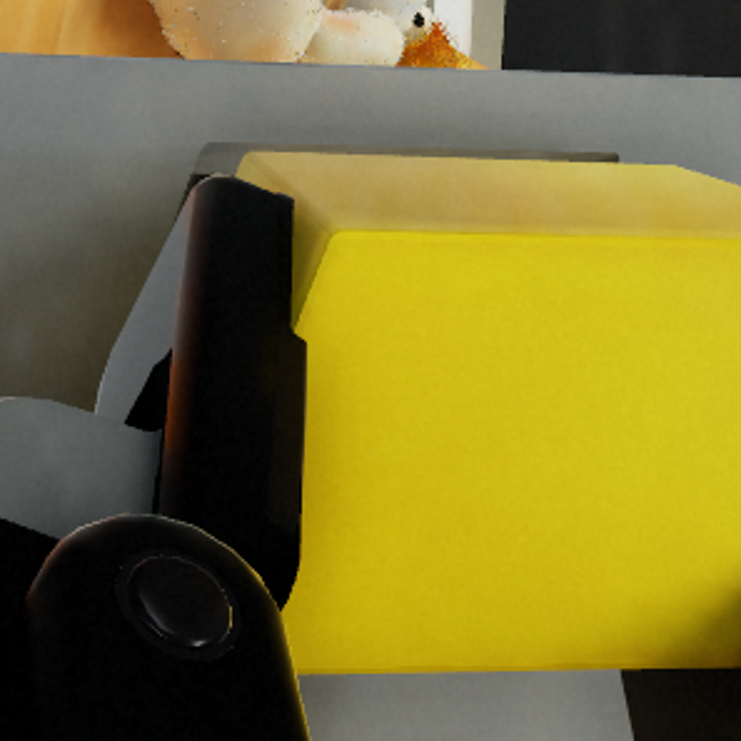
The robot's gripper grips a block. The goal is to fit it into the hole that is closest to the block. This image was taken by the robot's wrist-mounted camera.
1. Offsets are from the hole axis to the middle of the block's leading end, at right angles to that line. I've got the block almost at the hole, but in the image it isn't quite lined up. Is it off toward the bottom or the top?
bottom
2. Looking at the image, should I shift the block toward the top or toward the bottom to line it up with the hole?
Shift it toward the top of the image.
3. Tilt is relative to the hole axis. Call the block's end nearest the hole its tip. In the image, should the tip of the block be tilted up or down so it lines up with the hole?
down
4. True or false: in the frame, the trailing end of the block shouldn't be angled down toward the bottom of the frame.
True
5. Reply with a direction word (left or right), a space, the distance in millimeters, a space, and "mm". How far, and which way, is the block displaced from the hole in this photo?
right 2.2 mm
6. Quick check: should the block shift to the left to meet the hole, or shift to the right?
It should shift to the left.
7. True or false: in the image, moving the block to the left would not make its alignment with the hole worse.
True
